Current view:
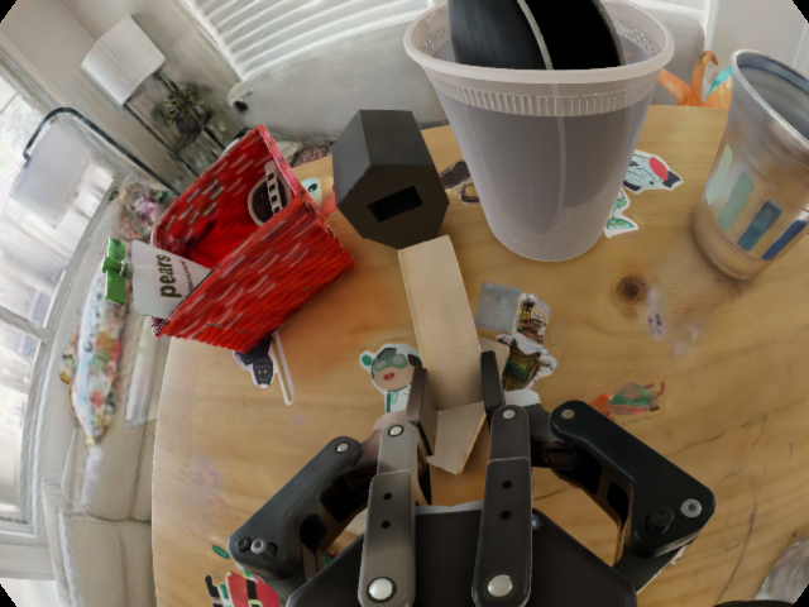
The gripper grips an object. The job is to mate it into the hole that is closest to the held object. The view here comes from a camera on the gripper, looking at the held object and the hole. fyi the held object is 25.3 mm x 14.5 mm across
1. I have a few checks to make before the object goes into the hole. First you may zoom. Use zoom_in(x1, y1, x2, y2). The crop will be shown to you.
zoom_in(270, 150, 580, 460)
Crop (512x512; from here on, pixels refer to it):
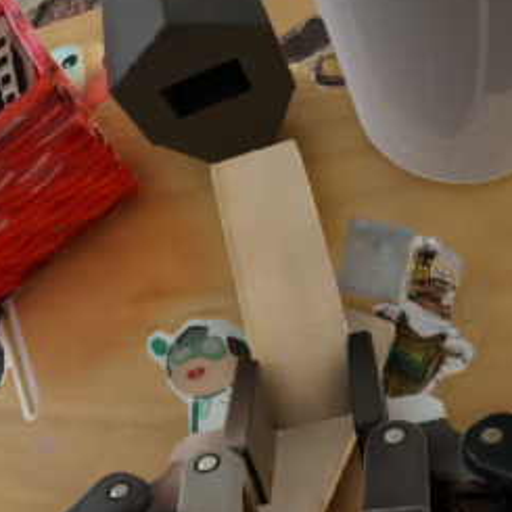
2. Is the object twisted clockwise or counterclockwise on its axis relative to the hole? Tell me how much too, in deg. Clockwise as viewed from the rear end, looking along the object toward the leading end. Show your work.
Across its leading end, its midline runs from (216,173) to (297,148)
Matched to the hole, that would run from (216,174) to (297,147)
So it's rolled about 2° clockwise
So: 2 degrees clockwise
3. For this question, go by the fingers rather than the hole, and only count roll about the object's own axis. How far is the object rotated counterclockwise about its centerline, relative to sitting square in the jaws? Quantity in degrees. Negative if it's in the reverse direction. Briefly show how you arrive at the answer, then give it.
Across its leading end, its midline runs from (216,173) to (297,148)
Square in the fingers, that would run from (215,173) to (297,148)
So it's rolled about 1° counterclockwise
So: +1
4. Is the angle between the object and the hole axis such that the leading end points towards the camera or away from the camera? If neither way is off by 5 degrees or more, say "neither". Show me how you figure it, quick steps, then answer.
If it were straight, the object would be seen about 54° from end-on
It's seen about 66° from end-on
Its rear end leans 66 - 54 = 12° away from the camera, so its leading end points towards the camera
So: towards
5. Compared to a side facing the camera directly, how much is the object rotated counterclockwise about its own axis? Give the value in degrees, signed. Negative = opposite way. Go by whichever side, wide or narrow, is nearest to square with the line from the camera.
+7
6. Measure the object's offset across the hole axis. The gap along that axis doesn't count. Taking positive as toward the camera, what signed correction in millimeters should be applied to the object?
+1.8 mm
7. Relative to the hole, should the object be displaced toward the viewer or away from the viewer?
Toward the viewer
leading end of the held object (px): (256,160)
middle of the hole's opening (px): (206,89)
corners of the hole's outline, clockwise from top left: (158,90), (236,57), (252,89), (179,119)
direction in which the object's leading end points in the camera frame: [-0.20, -0.94, 0.28]
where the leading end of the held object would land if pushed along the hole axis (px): (234,86)
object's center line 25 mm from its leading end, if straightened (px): (276,233)
